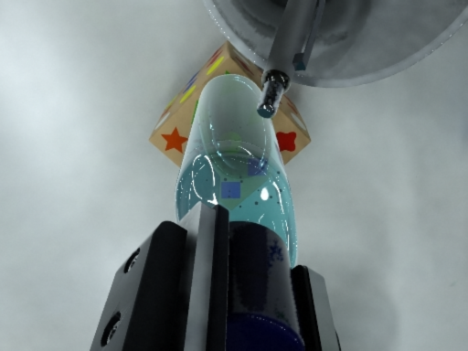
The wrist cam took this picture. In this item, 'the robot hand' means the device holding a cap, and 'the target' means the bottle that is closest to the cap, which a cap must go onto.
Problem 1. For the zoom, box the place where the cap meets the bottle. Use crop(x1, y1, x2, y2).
crop(160, 141, 370, 351)
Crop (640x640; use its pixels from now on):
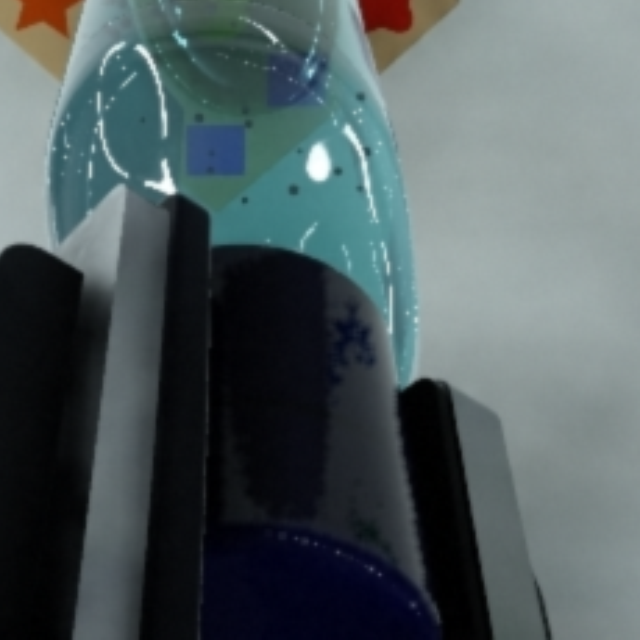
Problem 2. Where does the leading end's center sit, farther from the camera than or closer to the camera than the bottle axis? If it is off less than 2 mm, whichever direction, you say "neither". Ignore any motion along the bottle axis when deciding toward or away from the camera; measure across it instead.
neither
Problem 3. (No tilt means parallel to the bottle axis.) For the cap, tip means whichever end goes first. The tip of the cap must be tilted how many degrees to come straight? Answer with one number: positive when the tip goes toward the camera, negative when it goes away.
-6°
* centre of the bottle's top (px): (240, 322)
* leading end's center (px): (240, 360)
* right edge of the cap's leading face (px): (392, 358)
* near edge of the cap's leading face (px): (238, 241)
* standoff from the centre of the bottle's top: 5 mm
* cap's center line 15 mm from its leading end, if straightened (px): (242, 499)
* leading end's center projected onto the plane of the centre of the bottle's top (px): (239, 325)
